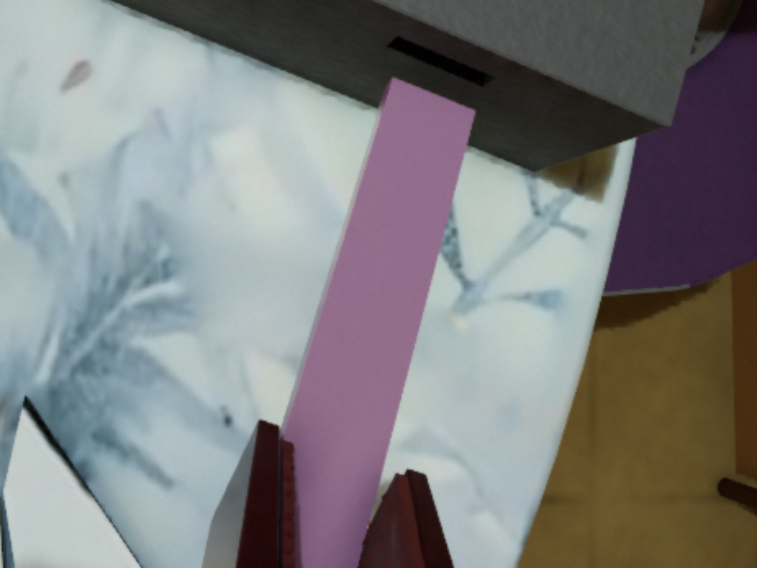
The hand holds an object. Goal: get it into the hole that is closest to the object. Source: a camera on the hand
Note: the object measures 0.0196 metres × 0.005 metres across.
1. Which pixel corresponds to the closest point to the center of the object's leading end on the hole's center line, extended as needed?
(428, 97)
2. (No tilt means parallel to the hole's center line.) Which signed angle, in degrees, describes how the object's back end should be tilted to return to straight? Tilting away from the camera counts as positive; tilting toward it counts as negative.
+10.4°
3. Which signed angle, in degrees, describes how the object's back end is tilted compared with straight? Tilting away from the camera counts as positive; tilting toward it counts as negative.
-10.4°
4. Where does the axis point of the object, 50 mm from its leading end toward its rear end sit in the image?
(368, 317)
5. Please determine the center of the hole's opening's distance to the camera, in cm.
23.3 cm
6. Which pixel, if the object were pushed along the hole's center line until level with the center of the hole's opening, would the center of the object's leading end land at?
(443, 62)
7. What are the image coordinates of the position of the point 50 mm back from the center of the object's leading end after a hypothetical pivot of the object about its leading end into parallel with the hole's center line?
(354, 320)
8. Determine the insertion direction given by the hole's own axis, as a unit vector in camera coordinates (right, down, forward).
[0.31, -0.91, 0.28]
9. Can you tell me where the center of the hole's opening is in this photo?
(441, 62)
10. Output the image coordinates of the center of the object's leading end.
(430, 98)
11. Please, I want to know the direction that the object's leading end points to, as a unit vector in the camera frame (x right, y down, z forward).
[0.24, -0.86, 0.45]
